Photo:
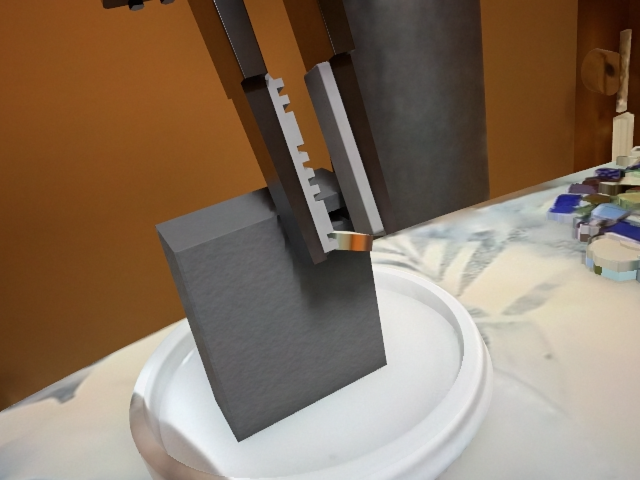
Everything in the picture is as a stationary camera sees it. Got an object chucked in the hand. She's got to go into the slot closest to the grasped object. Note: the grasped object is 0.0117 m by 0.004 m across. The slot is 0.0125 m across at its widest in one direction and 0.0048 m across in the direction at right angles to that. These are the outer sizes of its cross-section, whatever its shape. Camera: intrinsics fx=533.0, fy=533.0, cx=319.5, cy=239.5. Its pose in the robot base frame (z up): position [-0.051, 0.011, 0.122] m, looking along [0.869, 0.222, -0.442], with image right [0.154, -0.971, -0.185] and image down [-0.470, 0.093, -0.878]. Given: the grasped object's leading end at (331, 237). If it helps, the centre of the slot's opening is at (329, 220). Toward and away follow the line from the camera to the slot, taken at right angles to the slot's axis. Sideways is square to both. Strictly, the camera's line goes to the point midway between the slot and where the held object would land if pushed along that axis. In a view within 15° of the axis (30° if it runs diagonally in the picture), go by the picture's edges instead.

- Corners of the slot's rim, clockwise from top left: (307, 220), (347, 205), (349, 220), (311, 235)
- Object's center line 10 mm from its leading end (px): (344, 240)
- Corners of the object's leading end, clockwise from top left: (311, 229), (351, 231), (350, 246), (310, 243)
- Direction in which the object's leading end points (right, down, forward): [-0.33, -0.08, 0.94]
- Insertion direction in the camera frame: [-0.47, -0.32, 0.83]
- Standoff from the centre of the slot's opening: 4.0 mm
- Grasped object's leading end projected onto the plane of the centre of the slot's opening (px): (324, 233)
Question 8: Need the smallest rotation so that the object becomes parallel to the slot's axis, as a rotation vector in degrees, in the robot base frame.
[10, -13, 4]
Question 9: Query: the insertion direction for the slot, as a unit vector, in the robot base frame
[0.80, 0.61, 0.00]
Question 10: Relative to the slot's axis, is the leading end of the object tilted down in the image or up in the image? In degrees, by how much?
Down, 8°
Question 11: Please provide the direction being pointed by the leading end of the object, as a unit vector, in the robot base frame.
[0.80, 0.52, -0.28]
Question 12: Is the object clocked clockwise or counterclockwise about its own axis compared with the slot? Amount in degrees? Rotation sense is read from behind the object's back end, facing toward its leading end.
Clockwise, 23°
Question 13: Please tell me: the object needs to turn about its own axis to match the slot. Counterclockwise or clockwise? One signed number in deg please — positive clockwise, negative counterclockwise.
-23
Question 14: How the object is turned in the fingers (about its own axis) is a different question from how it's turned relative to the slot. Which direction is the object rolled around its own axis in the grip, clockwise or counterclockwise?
Clockwise
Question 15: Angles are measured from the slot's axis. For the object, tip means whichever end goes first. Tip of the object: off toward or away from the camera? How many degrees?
Away, 15°
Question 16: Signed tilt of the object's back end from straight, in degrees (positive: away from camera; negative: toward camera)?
-15°
